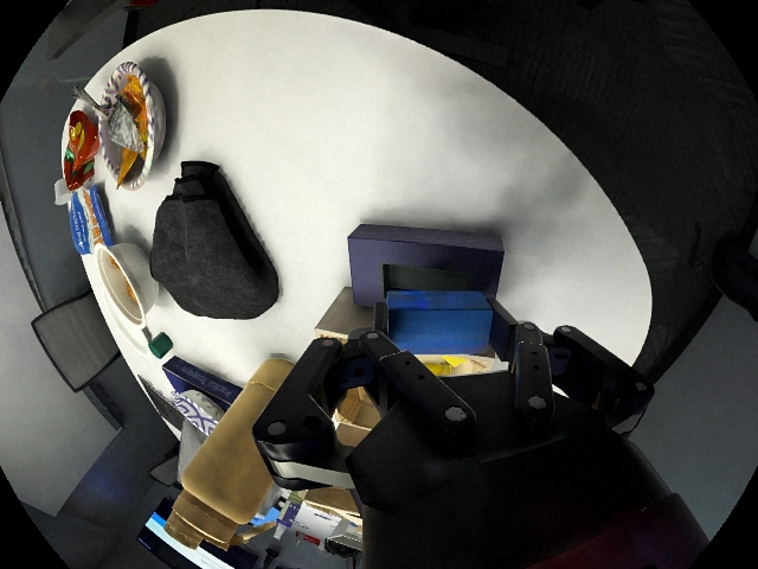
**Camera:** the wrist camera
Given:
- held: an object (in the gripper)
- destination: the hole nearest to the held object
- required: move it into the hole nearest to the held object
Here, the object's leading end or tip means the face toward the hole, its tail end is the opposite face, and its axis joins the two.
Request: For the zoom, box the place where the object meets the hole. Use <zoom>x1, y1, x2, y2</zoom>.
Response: <zoom>330, 210, 510, 390</zoom>
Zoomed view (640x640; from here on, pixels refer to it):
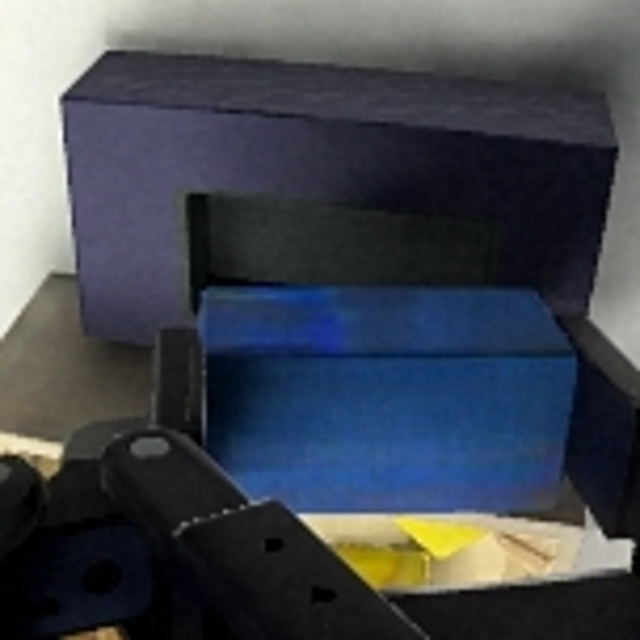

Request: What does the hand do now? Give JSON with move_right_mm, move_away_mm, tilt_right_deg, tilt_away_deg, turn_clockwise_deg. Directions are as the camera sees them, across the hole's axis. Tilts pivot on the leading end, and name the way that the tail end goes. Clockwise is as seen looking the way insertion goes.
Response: {"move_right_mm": -10.8, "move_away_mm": 0.3, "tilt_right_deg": -11, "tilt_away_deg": 14, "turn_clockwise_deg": 1}

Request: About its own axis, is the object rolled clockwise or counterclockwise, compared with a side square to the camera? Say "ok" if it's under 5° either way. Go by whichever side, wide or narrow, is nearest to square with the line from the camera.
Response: Clockwise
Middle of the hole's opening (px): (332, 272)
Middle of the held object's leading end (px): (368, 362)
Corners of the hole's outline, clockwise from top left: (185, 191), (491, 224), (473, 350), (190, 315)
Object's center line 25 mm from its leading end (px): (387, 430)
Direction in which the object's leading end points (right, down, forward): [0.06, -0.34, 0.94]
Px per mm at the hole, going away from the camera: 4.2
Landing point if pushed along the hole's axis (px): (385, 284)
